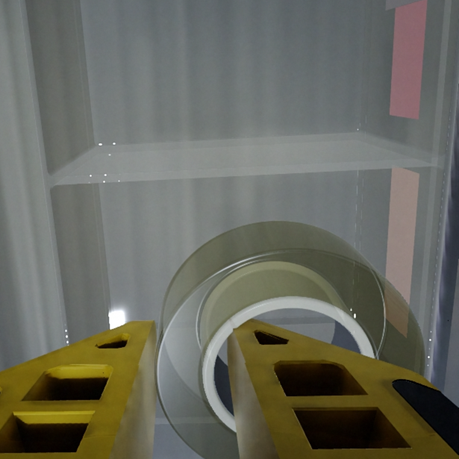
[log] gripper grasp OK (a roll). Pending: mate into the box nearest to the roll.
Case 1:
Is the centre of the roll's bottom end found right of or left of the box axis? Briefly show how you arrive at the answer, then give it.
Leading end at (271, 326), box at (245, 304)
Gap along the axis ≈ 8.1 mm
Pushed straight in, it lands at (265, 309)
Its miss has a component of 18.2 px right
Scale that way ≈ 3.94 px/mm
Offset = 18.2 / 3.94 = 4.6 mm
So: Right
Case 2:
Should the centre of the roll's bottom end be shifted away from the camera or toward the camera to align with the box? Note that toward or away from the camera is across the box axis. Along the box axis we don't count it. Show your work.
Leading end at (271, 326), box at (245, 304)
Gap along the axis ≈ 8.1 mm
Pushed straight in, it lands at (265, 309)
Its miss has a component of 9.9 px away from the camera
Scale that way ≈ 3.55 px/mm
Offset = 9.9 / 3.55 = 2.8 mm
So: Toward
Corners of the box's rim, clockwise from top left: (47, 184), (446, 164), (423, 412), (78, 420)
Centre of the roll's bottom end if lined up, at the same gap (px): (249, 321)
